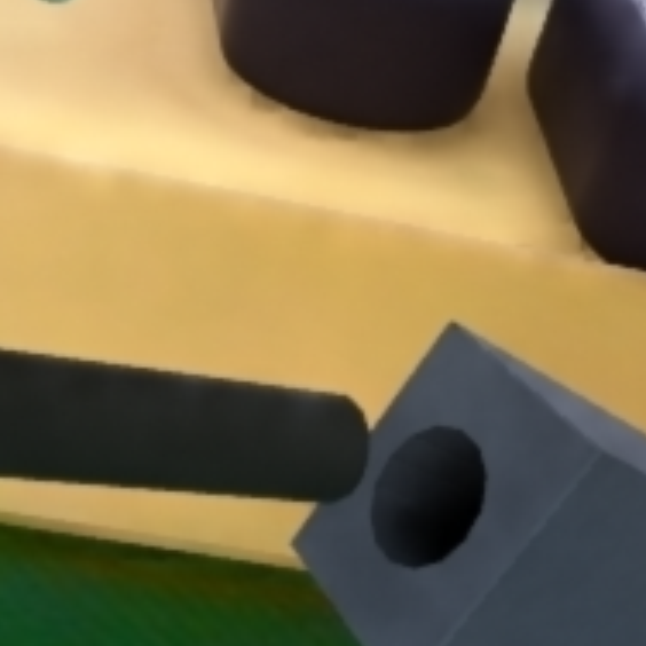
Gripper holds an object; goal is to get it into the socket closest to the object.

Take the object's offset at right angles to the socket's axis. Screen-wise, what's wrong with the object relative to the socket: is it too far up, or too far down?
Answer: It's too far up on the screen.
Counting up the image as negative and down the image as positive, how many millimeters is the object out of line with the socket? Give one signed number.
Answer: -1 mm
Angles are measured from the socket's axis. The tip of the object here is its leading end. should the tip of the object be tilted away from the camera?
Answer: yes
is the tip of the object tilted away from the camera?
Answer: no
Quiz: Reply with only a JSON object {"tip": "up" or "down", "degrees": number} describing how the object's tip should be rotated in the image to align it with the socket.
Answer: {"tip": "down", "degrees": 14.4}
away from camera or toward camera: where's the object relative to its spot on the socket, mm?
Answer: toward camera, 1 mm
